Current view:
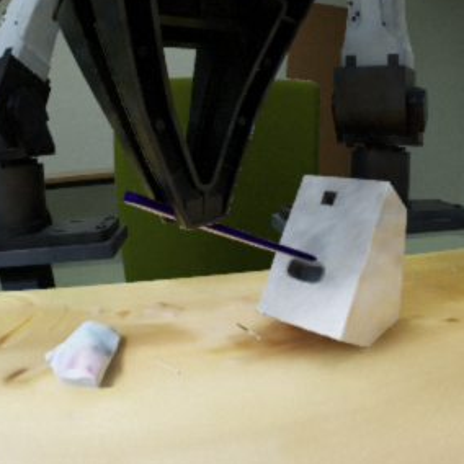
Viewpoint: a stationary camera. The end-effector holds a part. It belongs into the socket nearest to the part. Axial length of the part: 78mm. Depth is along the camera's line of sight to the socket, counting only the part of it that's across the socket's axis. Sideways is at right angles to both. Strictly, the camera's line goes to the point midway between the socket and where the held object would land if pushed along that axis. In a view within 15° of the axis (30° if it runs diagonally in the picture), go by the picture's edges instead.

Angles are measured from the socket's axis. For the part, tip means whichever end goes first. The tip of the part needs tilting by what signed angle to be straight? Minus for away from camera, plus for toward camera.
-6.8°
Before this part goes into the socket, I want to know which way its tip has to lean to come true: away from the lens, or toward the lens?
Away from the lens
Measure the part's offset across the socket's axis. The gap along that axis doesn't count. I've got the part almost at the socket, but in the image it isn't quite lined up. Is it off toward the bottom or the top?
top
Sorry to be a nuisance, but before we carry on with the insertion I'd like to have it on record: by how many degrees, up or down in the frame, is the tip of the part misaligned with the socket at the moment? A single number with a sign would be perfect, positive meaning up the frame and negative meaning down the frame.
+9.1°
